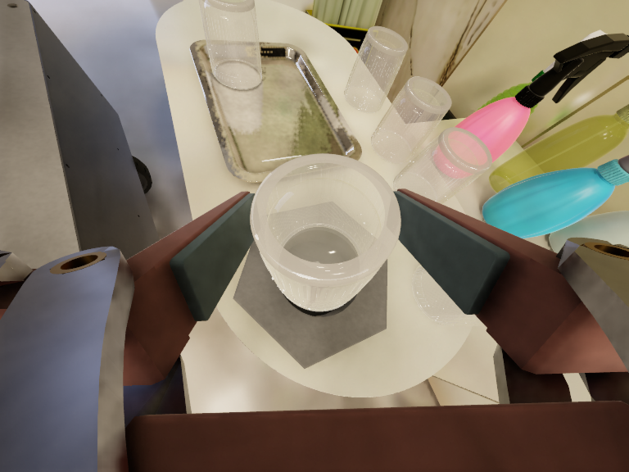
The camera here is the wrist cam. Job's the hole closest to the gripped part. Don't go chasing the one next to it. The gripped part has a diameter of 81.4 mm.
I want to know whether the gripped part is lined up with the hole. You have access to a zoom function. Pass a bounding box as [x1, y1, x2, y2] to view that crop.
[240, 110, 490, 360]
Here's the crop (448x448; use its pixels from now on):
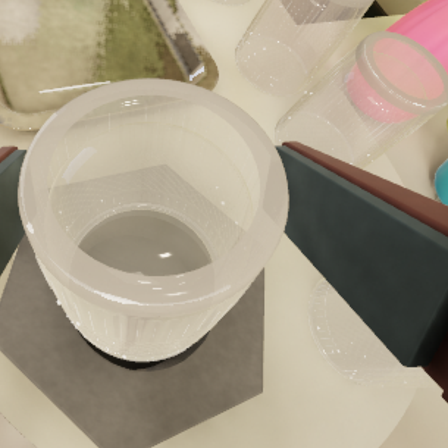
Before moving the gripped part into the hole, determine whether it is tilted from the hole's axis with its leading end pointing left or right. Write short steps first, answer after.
Leading end at (141, 275)
50 mm back along its center line: (146, 237)
If it were straight, that would be at (172, 243)
The difference has a component of 25.3 px left
At about 2.62 px/mm, that's 25.3 / 2.62 = 9.7 mm
Its back end leans asin(9.7 / 50) = 11° that way, so its leading end points right
Answer: Right
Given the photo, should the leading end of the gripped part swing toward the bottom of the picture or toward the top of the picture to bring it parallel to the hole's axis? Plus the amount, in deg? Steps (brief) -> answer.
Leading end at (141, 275)
50 mm back along its center line: (146, 237)
If it were straight, that would be at (172, 243)
The difference has a component of 4.9 px toward the top of the picture
At about 2.55 px/mm, that's 4.9 / 2.55 = 1.9 mm
Its back end leans asin(1.9 / 50) = 2° that way, so its leading end points toward the bottom of the picture
Answer: Up, 2°
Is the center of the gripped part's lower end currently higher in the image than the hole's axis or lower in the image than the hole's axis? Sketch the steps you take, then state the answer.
Leading end at (141, 275), hole at (145, 286)
Gap along the axis ≈ 9.9 mm
Pushed straight in, it lands at (137, 279)
Its miss has a component of 6.8 px toward the top of the picture
Scale that way ≈ 1.86 px/mm
Offset = 6.8 / 1.86 = 3.7 mm
Answer: Higher
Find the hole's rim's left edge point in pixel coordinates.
(66, 283)
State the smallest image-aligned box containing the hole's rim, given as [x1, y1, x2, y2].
[66, 215, 218, 370]
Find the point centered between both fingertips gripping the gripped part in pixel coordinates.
(148, 171)
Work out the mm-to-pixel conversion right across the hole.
1.8
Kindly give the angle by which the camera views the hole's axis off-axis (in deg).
18°
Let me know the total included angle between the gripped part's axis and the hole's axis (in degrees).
11°
